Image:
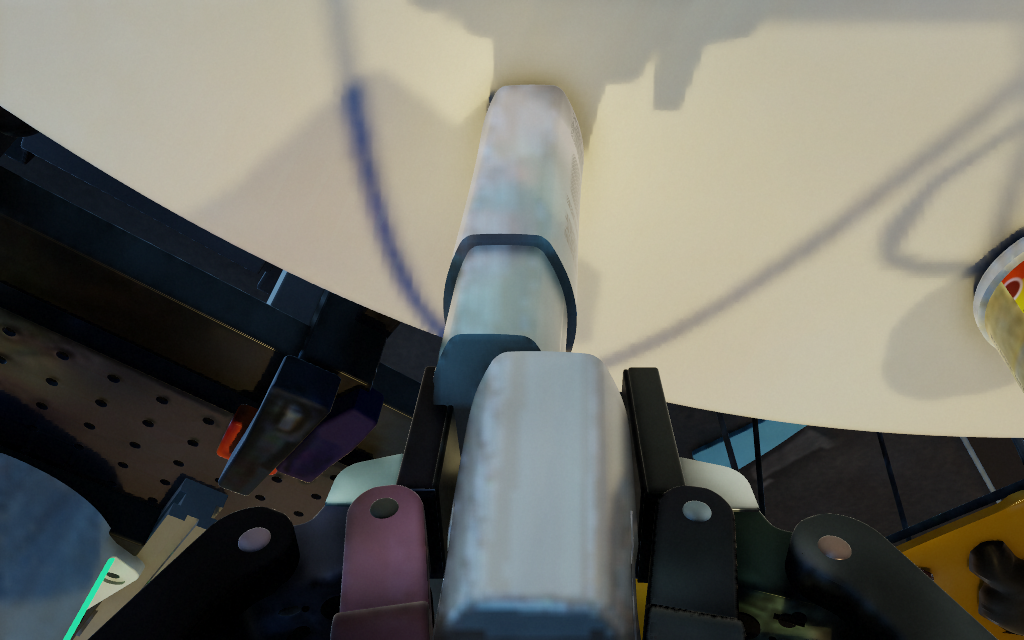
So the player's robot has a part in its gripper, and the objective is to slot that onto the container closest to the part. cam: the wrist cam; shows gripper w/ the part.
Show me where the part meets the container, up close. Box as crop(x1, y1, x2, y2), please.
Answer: crop(280, 140, 780, 640)
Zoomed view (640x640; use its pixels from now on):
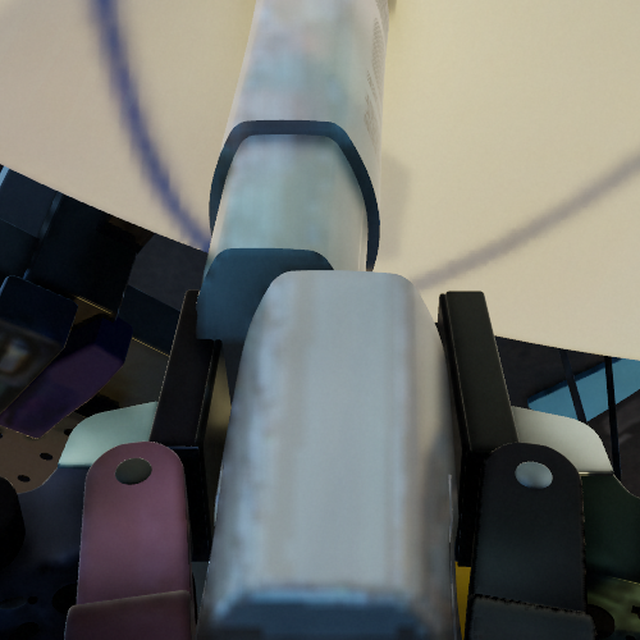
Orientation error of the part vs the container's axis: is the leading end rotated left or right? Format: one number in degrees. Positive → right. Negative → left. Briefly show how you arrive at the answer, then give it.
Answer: Leading end at (343, 389)
30 mm back along its center line: (332, 588)
If it were straight, that would be at (331, 592)
The difference has a component of 0.2 px left
At about 8.59 px/mm, that's 0.2 / 8.59 = 0.0 mm
Its back end leans asin(0.0 / 30) = 0° that way
=> 0
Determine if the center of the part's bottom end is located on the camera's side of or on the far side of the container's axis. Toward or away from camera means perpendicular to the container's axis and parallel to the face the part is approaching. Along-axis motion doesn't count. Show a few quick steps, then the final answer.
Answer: Leading end at (343, 389), container at (279, 346)
Gap along the axis ≈ 7.5 mm
Pushed straight on, it lands at (345, 348)
Its miss has a component of 4.2 px towards the camera
Scale that way ≈ 4.45 px/mm
Offset = 4.2 / 4.45 = 0.9 mm
=> Camera's side
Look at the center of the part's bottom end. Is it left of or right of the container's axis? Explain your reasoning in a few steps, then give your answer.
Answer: Leading end at (343, 389), container at (279, 346)
Gap along the axis ≈ 7.5 mm
Pushed straight on, it lands at (345, 348)
Its miss has a component of 66.4 px right
Scale that way ≈ 6.75 px/mm
Offset = 66.4 / 6.75 = 9.8 mm
=> Right
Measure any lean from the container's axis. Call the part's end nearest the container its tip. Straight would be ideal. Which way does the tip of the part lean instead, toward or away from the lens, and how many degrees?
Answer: Away from the lens, 2°
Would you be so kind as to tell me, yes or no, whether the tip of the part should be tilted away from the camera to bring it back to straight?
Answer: No
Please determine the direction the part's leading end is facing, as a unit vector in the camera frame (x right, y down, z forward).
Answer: [0.08, -0.64, 0.77]
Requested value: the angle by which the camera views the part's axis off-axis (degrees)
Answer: 50°
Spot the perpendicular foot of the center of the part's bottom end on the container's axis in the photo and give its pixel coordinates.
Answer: (274, 386)
